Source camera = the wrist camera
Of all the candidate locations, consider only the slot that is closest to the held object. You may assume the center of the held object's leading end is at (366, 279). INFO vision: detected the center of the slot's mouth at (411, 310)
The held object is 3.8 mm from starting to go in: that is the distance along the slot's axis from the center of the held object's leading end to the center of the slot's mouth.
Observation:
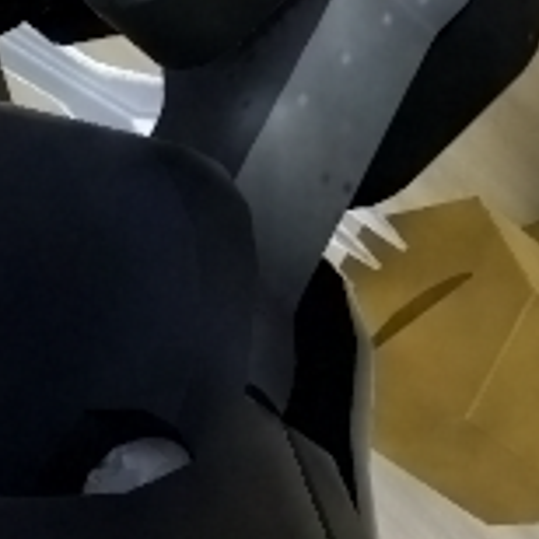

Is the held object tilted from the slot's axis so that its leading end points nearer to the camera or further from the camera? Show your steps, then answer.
If it were straight, the held object would be seen about 46° from end-on
It's seen about 42° from end-on
Its rear end leans 46 - 42 = 4° nearer to the camera, so its leading end points further from the camera
Answer: further
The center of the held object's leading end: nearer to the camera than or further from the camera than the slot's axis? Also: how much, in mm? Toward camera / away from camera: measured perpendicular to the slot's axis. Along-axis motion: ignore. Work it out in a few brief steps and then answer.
Leading end at (366, 279), slot at (411, 310)
Gap along the axis ≈ 3.8 mm
Pushed straight in, it lands at (380, 289)
Its miss has a component of 38.0 px further from the camera
Scale that way ≈ 4.77 px/mm
Offset = 38.0 / 4.77 = 8.0 mm
Answer: 8.0 mm further
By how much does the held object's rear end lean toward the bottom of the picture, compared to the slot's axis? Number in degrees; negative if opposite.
+1
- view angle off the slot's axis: 44°
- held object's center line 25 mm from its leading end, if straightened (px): (267, 207)
